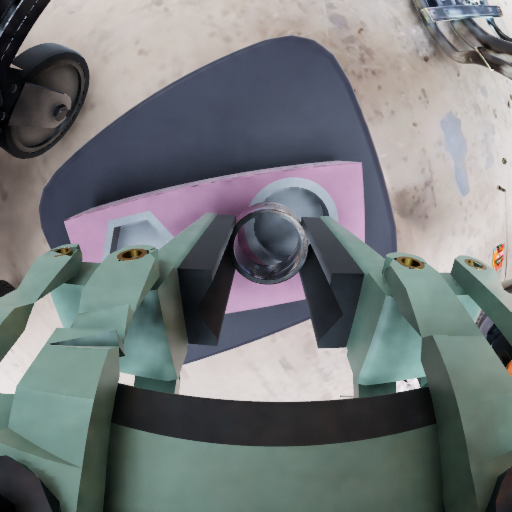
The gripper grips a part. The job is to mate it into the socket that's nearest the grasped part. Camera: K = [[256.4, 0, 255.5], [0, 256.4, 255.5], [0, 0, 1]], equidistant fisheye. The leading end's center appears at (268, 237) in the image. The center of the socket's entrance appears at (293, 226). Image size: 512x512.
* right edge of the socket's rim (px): (329, 225)
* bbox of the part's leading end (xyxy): [232, 201, 303, 269]
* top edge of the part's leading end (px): (268, 201)
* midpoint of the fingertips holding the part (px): (267, 242)
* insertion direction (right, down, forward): [-0.09, -0.36, 0.93]
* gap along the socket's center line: 3.8 mm
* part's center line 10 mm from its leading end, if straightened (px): (271, 244)
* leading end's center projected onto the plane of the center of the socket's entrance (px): (266, 234)

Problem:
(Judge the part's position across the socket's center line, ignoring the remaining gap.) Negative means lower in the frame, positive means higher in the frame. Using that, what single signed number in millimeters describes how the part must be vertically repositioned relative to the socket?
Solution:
+3.5 mm

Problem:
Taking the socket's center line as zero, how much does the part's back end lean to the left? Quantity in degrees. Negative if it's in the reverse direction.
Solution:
7

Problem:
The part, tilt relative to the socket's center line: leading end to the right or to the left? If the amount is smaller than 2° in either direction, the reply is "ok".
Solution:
right
